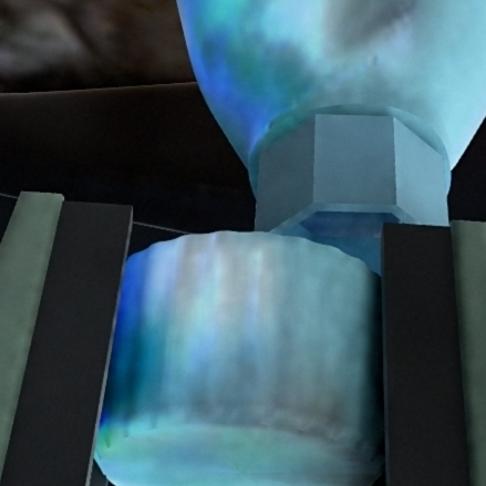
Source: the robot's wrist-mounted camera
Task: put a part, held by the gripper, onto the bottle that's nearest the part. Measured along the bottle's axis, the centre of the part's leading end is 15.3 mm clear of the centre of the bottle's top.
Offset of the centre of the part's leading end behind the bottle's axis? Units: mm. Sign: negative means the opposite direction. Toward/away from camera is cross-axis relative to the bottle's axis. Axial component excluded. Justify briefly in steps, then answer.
Leading end at (251, 296), bottle at (350, 271)
Gap along the axis ≈ 15.3 mm
Pushed straight on, it lands at (258, 198)
Its miss has a component of 70.9 px toward the viewer
Scale that way ≈ 5.51 px/mm
Offset = 70.9 / 5.51 = 12.9 mm
=> -12.9
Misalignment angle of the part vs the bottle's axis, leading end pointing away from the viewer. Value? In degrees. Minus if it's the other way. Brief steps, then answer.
If it were straight, the part would be seen about 50° from end-on
It's seen about 65° from end-on
Its rear end leans 65 - 50 = 15° away from the viewer, so its leading end points toward the viewer
=> -15
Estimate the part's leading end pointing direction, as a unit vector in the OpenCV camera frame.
[0.01, -0.79, 0.62]
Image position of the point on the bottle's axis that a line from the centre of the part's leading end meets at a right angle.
(350, 370)
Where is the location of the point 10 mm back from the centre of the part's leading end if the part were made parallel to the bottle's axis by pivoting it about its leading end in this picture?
(245, 370)
